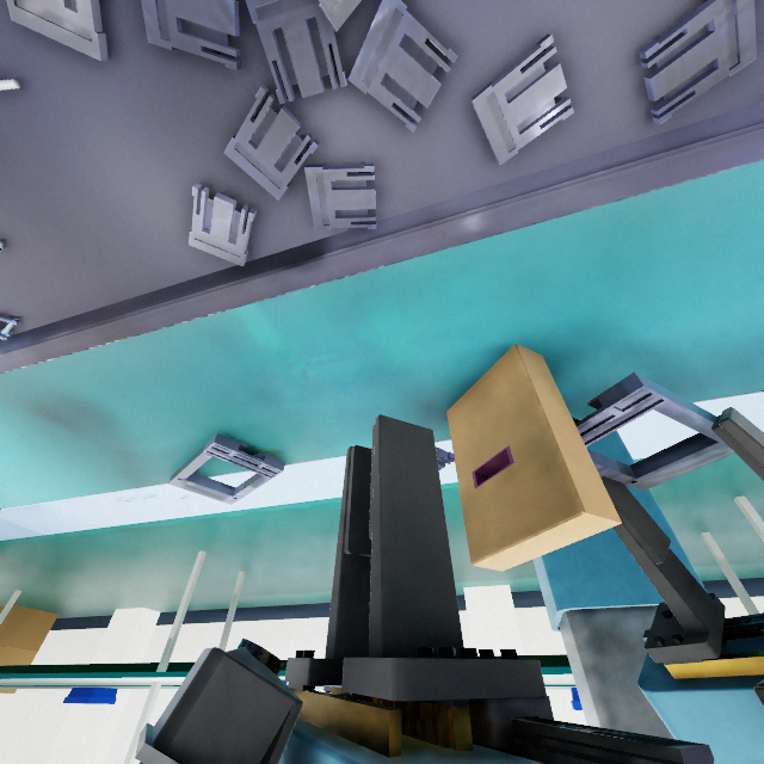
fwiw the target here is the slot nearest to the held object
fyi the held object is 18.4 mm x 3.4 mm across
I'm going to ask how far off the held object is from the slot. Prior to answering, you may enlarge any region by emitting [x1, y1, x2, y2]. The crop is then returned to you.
[370, 430, 520, 580]
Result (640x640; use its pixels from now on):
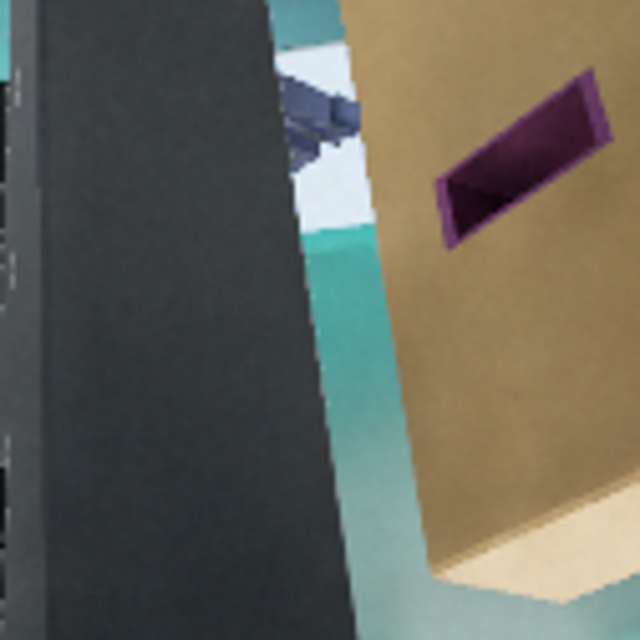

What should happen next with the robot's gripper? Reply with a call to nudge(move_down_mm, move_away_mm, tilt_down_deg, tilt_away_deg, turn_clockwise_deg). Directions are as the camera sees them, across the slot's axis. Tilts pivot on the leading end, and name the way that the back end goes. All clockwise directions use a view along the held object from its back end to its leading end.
nudge(-5.3, 2.1, 6, -3, -7)

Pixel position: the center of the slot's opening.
(516, 162)

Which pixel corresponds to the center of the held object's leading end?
(304, 153)

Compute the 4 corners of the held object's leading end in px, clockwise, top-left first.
(254, 169), (360, 103), (359, 134), (252, 199)

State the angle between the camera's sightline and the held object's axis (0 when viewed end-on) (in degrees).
61.5

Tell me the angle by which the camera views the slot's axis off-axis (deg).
50.9

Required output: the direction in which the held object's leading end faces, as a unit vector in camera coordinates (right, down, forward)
[0.87, 0.42, 0.25]

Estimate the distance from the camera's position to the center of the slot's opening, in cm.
17.1 cm

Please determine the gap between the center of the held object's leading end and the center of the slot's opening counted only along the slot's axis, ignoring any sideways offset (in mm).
26.9

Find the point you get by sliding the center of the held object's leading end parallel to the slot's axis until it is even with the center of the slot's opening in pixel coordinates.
(517, 215)
